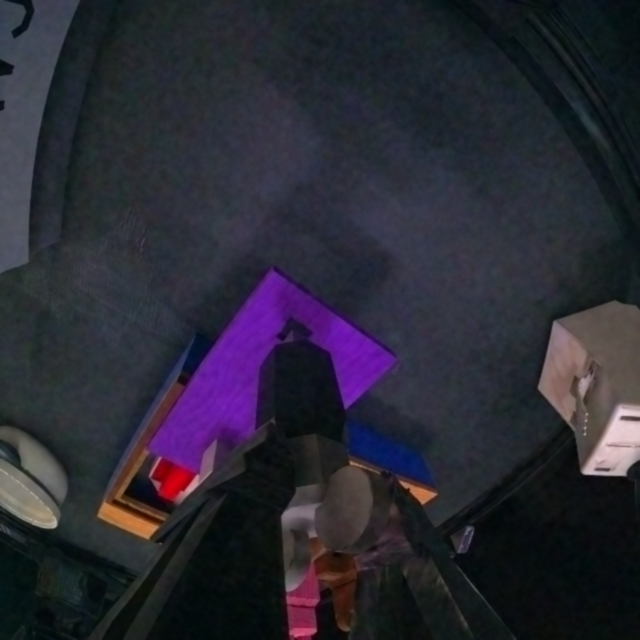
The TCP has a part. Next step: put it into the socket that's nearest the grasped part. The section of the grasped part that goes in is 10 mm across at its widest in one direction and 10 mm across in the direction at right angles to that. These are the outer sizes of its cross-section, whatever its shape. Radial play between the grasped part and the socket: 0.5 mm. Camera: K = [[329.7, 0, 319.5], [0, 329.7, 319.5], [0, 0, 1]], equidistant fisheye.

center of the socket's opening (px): (294, 334)
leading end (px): (295, 339)
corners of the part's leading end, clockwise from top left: (292, 328), (308, 336), (297, 350), (282, 342)
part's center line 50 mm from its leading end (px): (302, 418)
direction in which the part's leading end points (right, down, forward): [-0.11, -0.43, 0.90]
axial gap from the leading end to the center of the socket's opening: 1.1 mm
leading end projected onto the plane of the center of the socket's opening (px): (295, 338)
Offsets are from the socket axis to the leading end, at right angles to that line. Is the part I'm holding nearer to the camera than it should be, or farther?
It's farther than it should be.
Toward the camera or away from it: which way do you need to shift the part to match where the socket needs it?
Toward
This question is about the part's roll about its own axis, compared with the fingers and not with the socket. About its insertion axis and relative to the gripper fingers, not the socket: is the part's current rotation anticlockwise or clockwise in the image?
anticlockwise
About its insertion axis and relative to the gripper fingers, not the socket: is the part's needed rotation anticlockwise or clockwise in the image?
clockwise
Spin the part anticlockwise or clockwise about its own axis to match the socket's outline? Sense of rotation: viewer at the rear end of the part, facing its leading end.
clockwise
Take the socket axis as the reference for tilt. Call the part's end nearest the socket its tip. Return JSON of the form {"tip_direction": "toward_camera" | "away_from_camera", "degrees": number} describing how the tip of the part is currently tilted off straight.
{"tip_direction": "away_from_camera", "degrees": 2}
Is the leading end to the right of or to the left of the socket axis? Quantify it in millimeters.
right, 0.1 mm
